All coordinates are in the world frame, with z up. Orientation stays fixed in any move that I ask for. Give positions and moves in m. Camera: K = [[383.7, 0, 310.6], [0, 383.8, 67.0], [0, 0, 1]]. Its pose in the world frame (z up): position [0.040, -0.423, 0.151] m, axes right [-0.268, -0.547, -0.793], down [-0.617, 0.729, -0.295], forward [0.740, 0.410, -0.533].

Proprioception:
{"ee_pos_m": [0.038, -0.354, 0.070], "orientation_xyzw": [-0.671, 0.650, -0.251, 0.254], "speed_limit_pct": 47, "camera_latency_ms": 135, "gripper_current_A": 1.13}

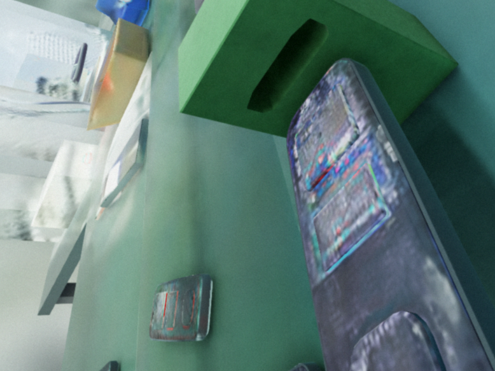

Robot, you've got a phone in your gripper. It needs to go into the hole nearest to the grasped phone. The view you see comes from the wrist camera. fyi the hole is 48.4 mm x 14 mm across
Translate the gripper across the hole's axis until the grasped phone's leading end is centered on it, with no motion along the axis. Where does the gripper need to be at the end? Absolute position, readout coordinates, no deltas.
[0.038, -0.354, 0.085]
